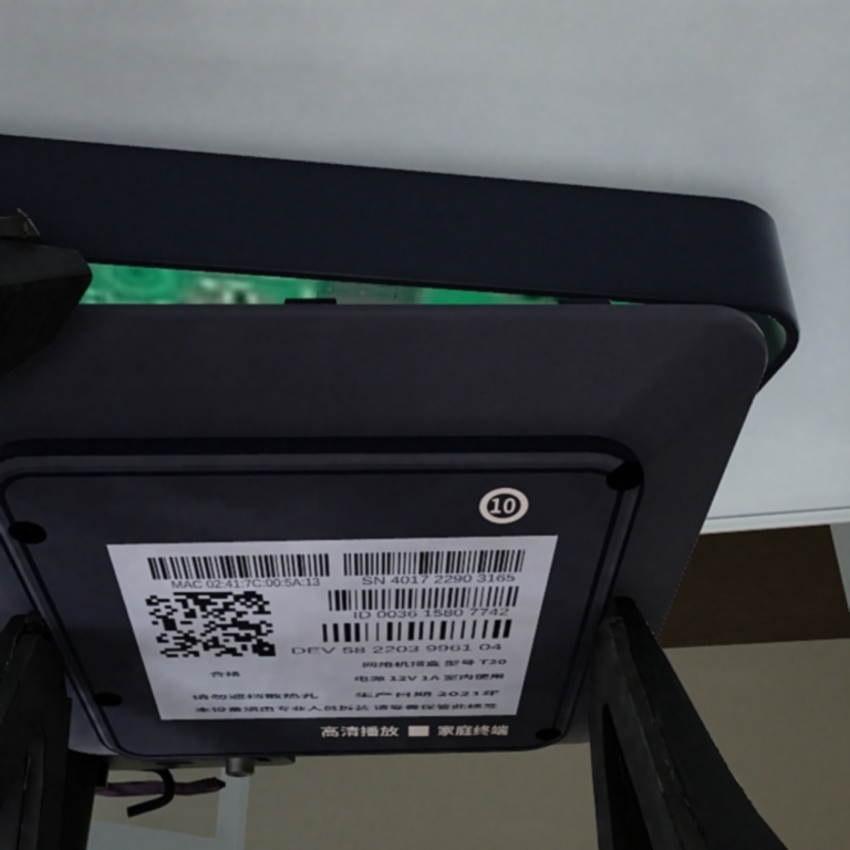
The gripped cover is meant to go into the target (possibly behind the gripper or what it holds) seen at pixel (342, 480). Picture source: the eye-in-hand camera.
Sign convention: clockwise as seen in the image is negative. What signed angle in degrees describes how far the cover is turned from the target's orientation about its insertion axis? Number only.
5
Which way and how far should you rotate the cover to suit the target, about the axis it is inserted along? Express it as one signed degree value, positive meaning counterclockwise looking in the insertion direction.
-5°
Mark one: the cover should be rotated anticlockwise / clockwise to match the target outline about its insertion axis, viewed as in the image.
clockwise
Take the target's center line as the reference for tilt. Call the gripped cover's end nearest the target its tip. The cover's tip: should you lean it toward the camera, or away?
toward
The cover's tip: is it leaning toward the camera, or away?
away
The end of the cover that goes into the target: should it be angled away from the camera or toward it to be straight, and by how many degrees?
Toward the camera, 16°
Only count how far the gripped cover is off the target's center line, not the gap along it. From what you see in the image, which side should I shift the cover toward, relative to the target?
The right
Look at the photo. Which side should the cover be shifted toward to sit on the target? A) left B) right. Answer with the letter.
B
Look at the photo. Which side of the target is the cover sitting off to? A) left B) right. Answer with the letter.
A
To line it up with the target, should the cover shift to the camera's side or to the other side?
the other side
